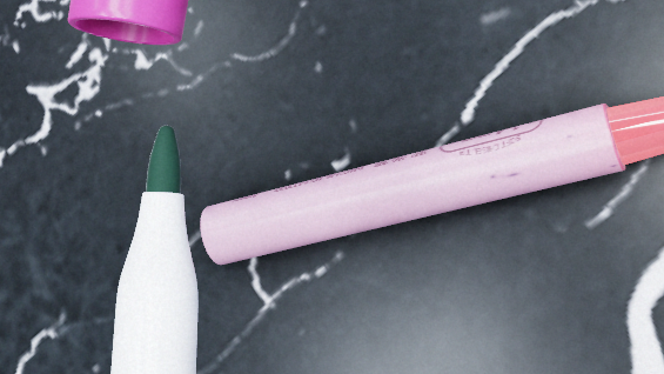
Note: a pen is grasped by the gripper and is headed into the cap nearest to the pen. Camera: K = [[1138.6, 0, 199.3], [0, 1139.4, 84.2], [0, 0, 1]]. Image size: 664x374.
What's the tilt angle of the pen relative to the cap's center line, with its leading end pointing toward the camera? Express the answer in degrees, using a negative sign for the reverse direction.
-1.2
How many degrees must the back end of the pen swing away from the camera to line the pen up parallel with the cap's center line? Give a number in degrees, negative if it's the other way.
1.2
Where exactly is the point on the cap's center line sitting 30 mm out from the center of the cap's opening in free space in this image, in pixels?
(72, 357)
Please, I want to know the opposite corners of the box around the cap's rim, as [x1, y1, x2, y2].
[75, 19, 173, 43]
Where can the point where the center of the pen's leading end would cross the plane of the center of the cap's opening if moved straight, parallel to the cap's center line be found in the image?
(177, 55)
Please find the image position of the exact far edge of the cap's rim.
(124, 40)
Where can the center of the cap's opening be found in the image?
(124, 31)
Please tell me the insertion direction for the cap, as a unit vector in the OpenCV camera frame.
[0.15, -0.98, 0.14]
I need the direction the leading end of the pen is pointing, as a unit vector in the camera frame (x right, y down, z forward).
[0.05, -0.99, 0.16]
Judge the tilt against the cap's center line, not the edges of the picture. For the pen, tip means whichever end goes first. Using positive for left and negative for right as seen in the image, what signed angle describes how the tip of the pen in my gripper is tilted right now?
5.5°
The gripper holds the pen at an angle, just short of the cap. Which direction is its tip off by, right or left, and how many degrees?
Left, 5.5 degrees
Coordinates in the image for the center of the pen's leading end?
(166, 125)
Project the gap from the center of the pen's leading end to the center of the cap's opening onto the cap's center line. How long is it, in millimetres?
7.1 mm
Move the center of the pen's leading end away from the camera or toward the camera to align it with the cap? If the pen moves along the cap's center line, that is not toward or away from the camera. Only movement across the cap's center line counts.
toward
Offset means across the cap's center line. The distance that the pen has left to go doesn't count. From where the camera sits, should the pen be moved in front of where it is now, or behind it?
in front
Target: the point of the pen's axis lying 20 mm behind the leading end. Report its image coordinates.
(155, 328)
